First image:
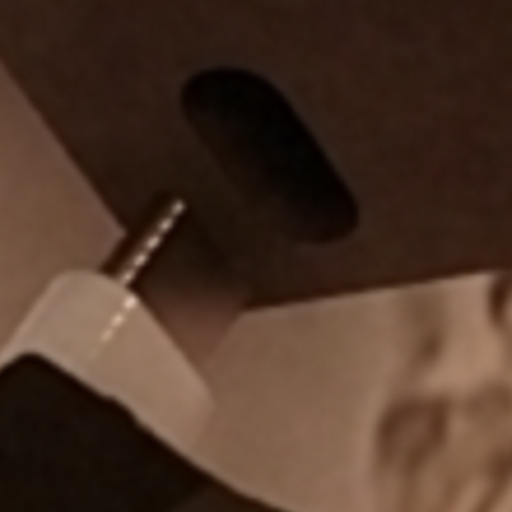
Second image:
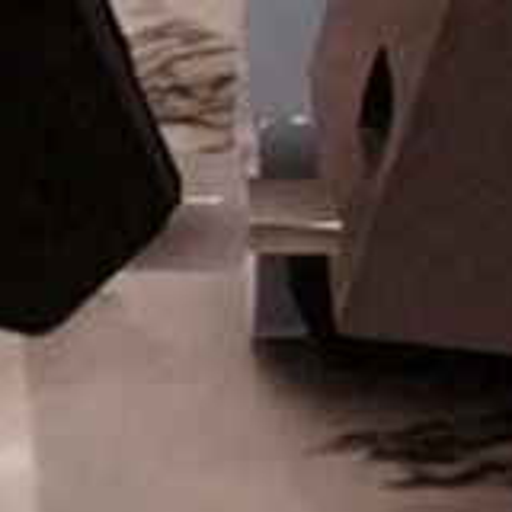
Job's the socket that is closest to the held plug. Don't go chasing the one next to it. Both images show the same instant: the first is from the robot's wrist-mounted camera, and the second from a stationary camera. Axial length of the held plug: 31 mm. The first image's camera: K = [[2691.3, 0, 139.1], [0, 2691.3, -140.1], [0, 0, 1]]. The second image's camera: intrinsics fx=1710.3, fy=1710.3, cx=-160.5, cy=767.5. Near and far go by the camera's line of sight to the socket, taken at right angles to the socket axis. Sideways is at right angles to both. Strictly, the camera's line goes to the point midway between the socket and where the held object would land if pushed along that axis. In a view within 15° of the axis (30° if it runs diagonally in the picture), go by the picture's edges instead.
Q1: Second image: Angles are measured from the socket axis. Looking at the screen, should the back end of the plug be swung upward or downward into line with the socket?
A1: upward
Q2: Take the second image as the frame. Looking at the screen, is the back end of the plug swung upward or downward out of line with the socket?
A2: downward
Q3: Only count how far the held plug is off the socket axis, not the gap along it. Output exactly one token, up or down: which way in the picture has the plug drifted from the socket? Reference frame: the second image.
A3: down
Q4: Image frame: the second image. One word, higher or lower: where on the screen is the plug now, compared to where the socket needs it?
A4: lower
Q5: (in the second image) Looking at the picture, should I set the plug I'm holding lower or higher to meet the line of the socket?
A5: higher
